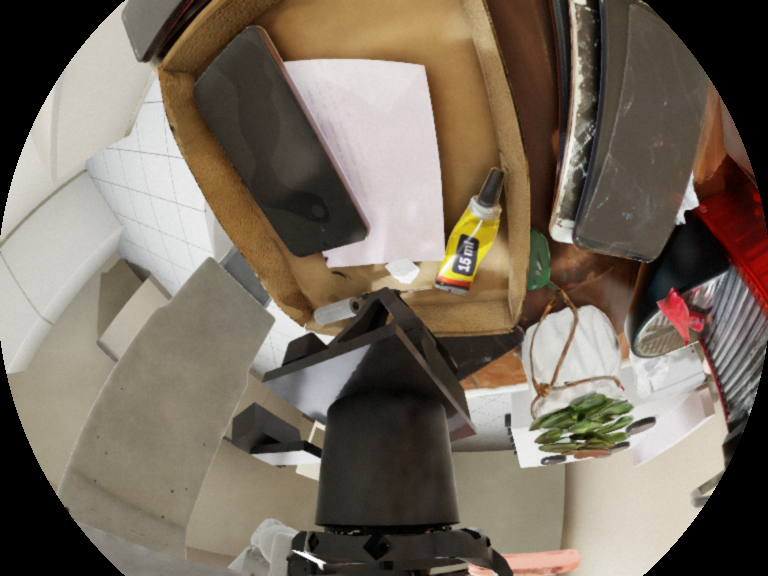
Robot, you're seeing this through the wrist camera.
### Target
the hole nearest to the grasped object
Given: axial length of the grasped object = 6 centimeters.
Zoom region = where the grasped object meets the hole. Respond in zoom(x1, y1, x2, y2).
zoom(320, 240, 420, 340)
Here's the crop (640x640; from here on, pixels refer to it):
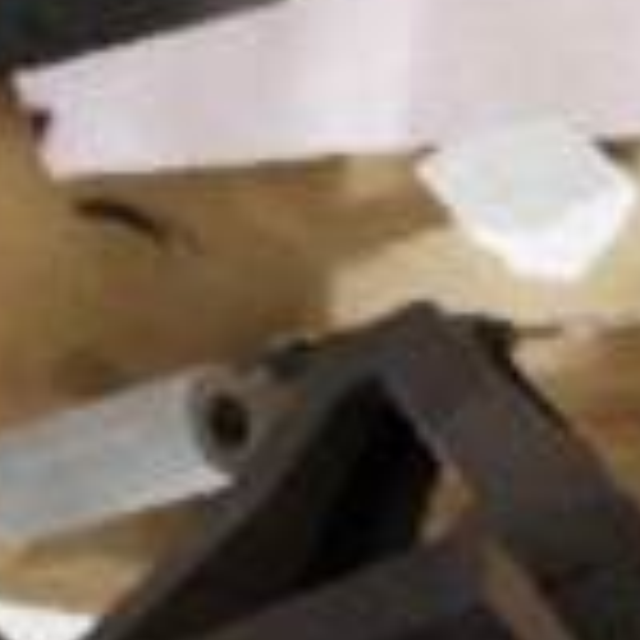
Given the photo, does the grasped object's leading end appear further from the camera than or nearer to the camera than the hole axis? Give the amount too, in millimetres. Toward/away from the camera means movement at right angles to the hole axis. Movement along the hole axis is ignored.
Further, 8 mm
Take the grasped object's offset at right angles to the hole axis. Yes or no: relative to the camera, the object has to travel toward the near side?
Yes
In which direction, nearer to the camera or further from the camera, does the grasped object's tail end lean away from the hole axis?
Nearer
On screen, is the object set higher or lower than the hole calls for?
higher
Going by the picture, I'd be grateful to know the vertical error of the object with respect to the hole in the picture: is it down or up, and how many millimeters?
Up, 5 mm
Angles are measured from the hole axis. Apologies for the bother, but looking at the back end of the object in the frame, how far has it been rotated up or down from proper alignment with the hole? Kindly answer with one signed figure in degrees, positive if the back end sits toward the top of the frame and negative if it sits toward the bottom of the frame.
-8°
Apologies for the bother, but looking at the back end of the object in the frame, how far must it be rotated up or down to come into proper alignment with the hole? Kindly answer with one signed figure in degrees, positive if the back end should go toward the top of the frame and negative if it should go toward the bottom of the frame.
+8°
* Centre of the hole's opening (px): (228, 421)
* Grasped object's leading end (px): (282, 363)
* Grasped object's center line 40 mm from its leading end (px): (554, 327)
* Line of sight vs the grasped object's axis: 49°
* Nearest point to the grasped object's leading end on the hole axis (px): (258, 411)
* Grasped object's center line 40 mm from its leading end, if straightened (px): (557, 272)
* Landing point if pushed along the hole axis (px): (252, 373)
